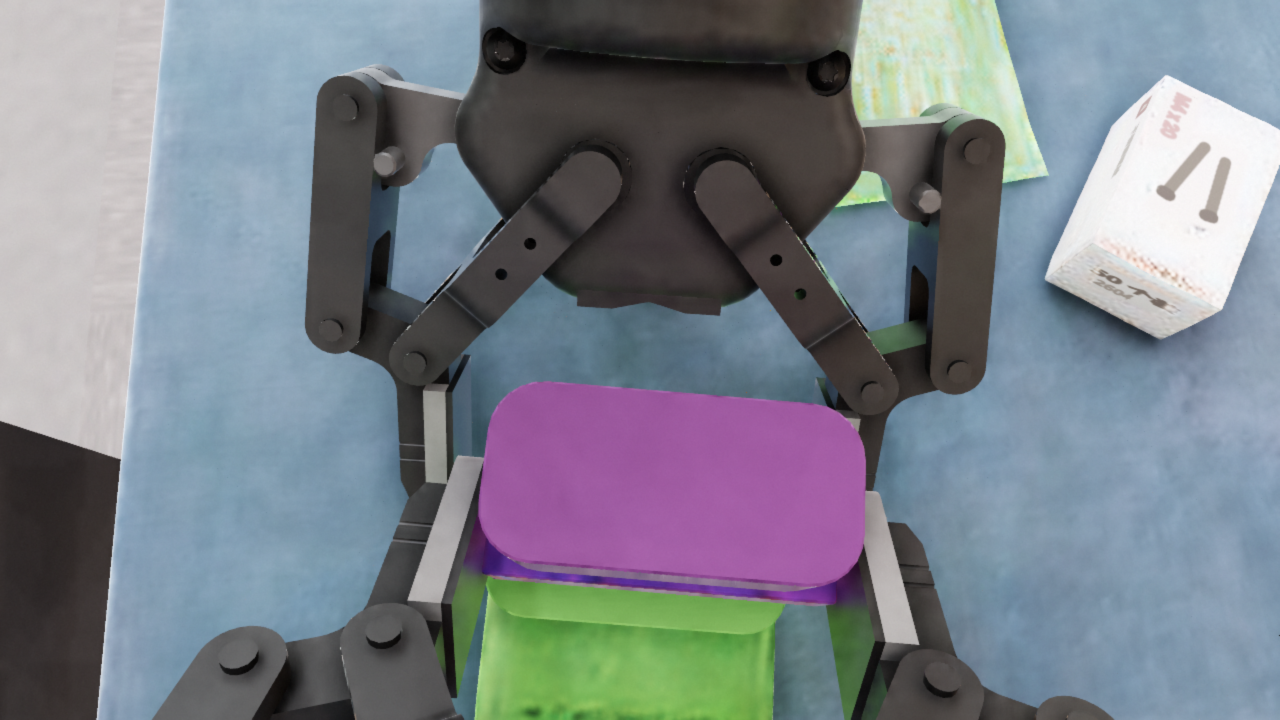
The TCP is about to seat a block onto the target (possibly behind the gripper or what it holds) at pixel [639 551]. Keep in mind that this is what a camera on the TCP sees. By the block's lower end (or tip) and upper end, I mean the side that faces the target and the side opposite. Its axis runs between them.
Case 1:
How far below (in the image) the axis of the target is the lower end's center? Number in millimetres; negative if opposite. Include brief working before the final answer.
Lower end at (660,511), target at (639,551)
Gap along the axis ≈ 1.0 mm
Pushed straight on, it lands at (660,512)
Its miss has a component of 39.1 px toward the top of the picture
Scale that way ≈ 5.02 px/mm
Offset = 39.1 / 5.02 = 7.8 mm
Answer: -7.8
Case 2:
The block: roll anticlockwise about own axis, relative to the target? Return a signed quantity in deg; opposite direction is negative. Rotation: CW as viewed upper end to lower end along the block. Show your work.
Across its lower end, its midline runs from (502,498) to (818,525)
Matched to the target, that would run from (502,499) to (818,523)
So it's rolled about 0°
Answer: 0
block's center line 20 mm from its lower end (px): (665,499)
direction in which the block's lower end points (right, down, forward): [-0.02, 0.27, 0.96]
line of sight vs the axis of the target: 4°
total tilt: 0°
